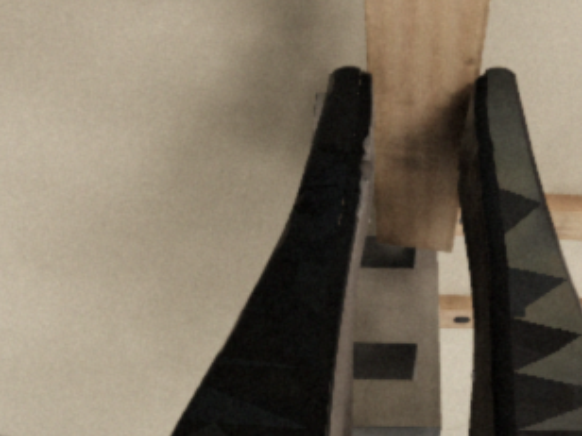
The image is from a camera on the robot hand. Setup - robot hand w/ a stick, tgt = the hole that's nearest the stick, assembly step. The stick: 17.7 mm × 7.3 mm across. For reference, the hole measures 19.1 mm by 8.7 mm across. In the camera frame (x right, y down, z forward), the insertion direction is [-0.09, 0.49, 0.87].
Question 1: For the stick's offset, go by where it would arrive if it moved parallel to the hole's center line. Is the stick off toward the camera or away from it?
away

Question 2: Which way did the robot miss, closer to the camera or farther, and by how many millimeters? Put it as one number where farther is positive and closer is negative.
+3.1 mm

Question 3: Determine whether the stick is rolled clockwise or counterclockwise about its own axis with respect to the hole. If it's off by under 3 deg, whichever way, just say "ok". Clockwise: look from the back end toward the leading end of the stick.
clockwise

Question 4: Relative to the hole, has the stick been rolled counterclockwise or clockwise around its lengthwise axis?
clockwise

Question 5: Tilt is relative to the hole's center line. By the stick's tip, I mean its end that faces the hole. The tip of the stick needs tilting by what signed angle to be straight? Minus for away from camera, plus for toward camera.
+6°

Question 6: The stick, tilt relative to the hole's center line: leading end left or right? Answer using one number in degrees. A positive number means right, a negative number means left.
1

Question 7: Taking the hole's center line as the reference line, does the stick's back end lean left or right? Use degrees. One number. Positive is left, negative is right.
1

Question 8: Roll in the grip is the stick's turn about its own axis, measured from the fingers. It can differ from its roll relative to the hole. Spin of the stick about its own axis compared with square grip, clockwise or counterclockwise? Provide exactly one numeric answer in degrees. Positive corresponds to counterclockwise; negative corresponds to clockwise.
-6

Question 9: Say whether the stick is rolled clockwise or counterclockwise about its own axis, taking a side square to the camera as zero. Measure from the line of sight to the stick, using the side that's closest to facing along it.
clockwise

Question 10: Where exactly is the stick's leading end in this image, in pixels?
(416, 235)

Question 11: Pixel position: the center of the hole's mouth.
(376, 251)

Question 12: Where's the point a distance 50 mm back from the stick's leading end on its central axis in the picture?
(423, 105)

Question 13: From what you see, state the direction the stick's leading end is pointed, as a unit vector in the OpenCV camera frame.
[-0.06, 0.41, 0.91]

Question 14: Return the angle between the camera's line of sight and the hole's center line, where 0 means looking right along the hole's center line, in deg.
31 deg

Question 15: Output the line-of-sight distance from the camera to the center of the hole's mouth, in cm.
17.0 cm

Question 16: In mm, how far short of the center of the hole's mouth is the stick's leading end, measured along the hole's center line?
3.4 mm

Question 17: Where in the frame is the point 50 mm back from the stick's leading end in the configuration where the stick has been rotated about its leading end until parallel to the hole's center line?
(431, 84)

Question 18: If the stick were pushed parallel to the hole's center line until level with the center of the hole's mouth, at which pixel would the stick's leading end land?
(415, 242)
